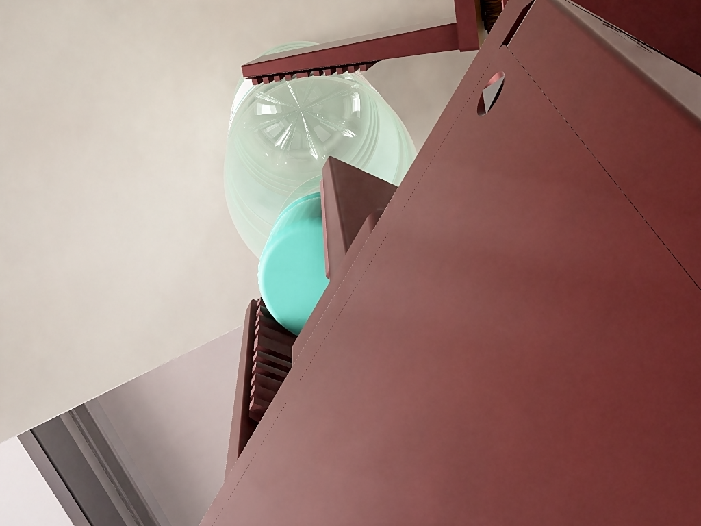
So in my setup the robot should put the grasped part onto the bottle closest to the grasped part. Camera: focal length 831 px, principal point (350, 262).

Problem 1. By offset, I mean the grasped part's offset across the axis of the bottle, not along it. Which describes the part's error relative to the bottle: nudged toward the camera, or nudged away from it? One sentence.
It's nudged toward the camera.
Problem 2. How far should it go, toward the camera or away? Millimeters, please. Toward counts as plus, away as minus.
-1.4 mm
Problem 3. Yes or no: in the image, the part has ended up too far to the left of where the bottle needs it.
Yes
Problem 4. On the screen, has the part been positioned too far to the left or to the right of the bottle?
It has been positioned too far to the left.
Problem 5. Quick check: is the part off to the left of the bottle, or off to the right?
It's off to the left.
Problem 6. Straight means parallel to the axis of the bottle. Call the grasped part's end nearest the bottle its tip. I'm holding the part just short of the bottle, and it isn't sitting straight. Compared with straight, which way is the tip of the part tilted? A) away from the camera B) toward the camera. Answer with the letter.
B
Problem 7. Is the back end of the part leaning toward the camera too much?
No
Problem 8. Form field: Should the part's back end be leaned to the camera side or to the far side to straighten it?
The back end should be leaned 2° to the camera side.
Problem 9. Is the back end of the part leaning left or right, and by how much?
Left, 14°
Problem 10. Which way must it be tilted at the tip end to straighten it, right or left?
left
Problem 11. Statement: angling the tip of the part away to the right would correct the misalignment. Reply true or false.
false
